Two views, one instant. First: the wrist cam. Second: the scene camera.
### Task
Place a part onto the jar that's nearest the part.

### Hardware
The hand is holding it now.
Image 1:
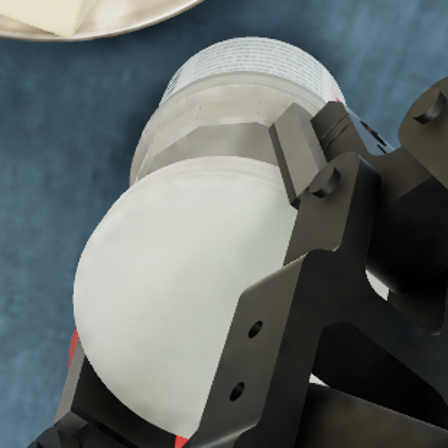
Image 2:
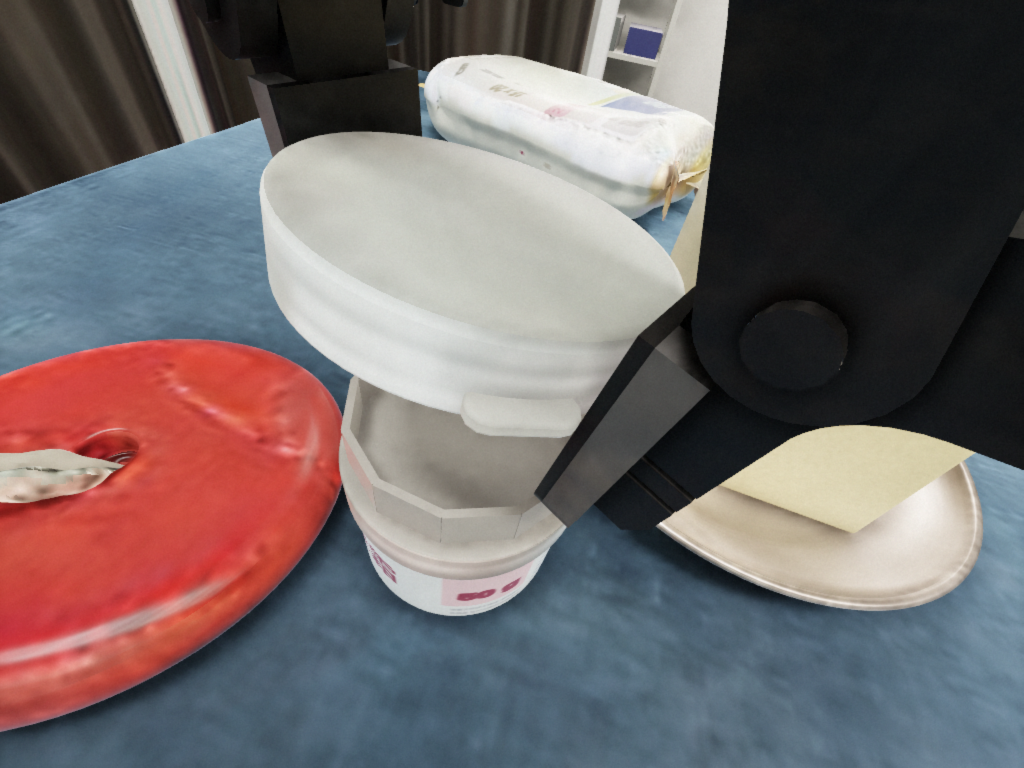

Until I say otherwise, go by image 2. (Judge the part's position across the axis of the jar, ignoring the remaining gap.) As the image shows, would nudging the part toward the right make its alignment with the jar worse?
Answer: No

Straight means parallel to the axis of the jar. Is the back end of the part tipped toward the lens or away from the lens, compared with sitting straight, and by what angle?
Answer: Away from the lens, 3°

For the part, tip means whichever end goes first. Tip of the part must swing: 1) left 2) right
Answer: 2

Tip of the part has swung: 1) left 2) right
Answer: 1
